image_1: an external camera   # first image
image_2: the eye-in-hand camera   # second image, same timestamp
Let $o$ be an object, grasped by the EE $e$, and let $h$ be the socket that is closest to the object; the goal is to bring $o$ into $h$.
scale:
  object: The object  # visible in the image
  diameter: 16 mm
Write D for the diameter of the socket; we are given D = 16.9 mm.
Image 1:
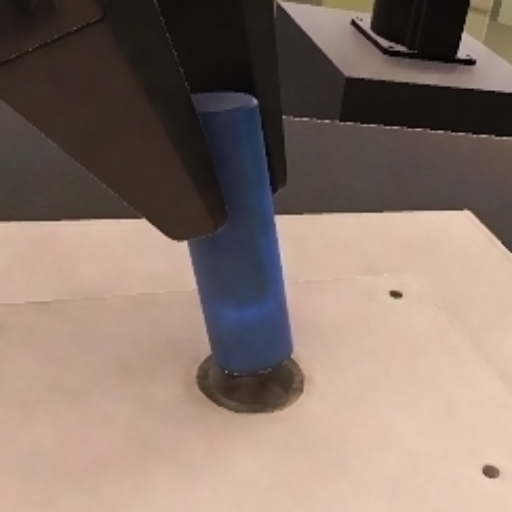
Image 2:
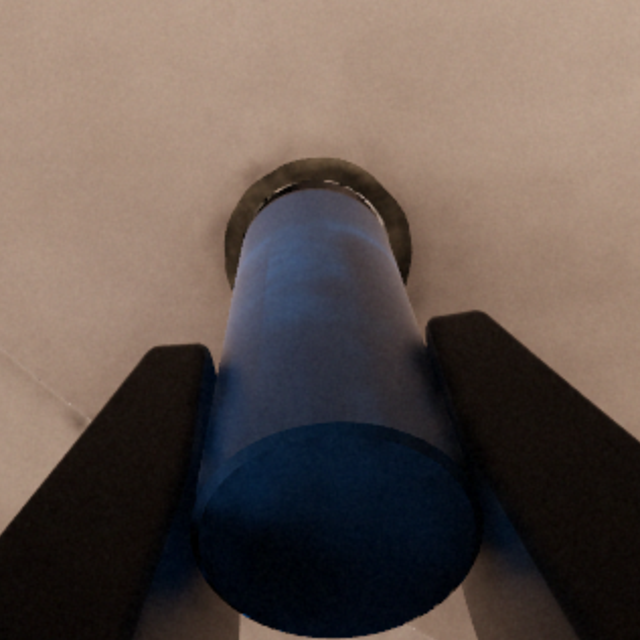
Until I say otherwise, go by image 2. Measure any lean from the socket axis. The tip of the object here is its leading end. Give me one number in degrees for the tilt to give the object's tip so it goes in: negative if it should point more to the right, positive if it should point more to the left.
-2°

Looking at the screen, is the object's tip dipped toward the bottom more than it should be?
No

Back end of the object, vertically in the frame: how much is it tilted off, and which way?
15°, down
